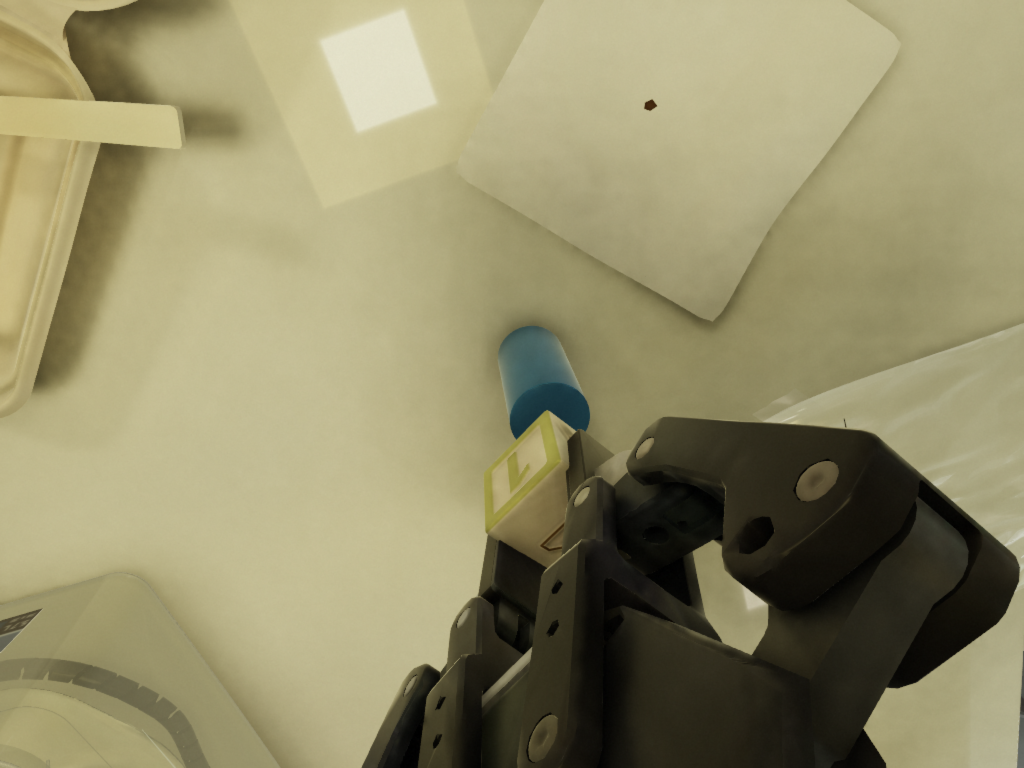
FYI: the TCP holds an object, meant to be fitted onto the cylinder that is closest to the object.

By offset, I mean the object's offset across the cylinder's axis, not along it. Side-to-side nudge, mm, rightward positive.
4.4 mm
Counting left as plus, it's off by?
4.4 mm
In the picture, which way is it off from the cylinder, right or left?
left
